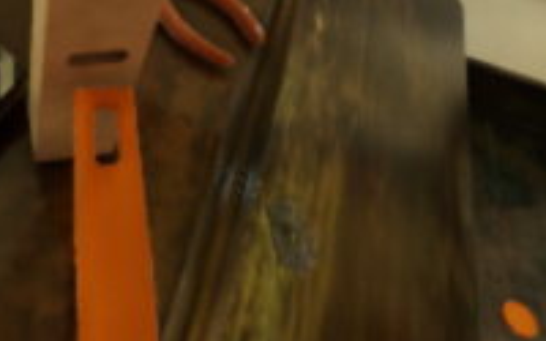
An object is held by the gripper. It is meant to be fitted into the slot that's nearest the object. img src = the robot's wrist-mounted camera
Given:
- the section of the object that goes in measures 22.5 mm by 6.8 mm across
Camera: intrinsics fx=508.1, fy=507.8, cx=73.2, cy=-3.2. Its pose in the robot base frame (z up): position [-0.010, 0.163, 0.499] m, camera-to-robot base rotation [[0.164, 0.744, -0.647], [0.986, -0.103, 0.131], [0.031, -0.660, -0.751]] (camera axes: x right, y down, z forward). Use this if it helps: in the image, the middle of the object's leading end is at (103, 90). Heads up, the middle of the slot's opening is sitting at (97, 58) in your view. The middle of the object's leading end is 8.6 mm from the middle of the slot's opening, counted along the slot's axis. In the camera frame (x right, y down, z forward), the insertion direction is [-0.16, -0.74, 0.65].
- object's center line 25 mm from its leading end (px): (107, 150)
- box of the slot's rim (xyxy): [65, 50, 127, 66]
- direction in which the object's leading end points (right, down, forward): [-0.01, -0.69, 0.73]
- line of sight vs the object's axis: 54°
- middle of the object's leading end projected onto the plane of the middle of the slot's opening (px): (98, 71)
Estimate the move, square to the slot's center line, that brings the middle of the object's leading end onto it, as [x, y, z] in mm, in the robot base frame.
[0.0, -1.1, 9.1]
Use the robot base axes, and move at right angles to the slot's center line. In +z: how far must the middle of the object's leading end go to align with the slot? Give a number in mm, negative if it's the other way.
9
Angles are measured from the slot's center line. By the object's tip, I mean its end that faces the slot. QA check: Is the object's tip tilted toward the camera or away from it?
The tip is tilted 7° away from the camera.
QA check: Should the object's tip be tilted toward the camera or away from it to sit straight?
The tip should be tilted 7° toward the camera.
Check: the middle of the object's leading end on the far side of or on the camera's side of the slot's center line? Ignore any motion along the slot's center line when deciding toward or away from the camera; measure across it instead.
far side
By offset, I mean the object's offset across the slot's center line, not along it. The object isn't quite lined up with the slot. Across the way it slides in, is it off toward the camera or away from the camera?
away
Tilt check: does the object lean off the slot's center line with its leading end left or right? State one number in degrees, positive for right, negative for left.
7
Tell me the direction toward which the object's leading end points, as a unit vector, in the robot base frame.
[-0.98, 0.15, -0.10]
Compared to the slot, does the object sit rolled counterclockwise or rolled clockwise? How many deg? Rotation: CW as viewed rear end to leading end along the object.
6° counterclockwise
